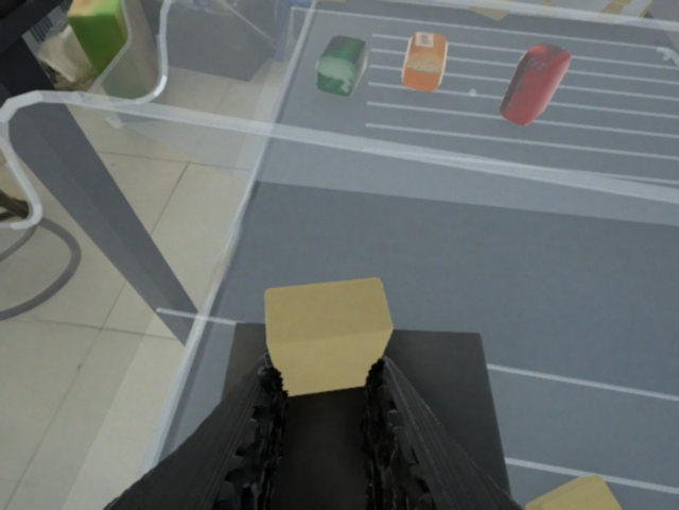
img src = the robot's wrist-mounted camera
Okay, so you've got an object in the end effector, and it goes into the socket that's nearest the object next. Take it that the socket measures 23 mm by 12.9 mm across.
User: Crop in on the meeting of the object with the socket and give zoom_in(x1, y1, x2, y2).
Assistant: zoom_in(240, 290, 430, 480)
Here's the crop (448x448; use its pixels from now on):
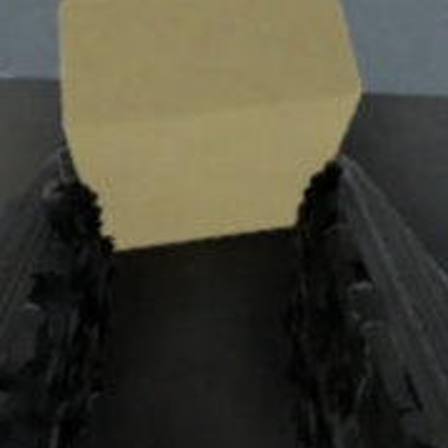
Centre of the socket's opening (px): (204, 180)
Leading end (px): (198, 185)
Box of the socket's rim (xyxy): [89, 118, 313, 247]
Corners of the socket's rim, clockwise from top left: (104, 118), (311, 127), (313, 247), (89, 238)
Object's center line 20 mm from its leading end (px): (202, 108)
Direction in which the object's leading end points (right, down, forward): [-0.05, 0.57, 0.82]
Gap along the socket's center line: 0.5 cm
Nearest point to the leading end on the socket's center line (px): (205, 166)
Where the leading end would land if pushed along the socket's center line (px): (197, 199)
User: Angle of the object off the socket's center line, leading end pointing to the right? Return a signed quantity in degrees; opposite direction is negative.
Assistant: -1
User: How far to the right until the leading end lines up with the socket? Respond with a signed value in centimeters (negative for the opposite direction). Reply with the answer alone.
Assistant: +0.1
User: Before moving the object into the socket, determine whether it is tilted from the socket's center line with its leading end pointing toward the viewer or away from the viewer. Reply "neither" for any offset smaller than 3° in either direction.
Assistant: neither
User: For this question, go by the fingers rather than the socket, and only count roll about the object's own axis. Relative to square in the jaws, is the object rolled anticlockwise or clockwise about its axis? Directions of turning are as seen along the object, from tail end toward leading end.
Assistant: Anticlockwise
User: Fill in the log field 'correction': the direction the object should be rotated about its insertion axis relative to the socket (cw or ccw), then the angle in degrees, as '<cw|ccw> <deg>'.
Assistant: cw 10
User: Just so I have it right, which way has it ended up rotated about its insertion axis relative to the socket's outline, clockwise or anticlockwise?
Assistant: Anticlockwise
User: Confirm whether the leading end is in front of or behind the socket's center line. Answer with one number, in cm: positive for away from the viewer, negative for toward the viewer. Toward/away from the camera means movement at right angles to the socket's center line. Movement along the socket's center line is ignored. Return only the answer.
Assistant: -0.2
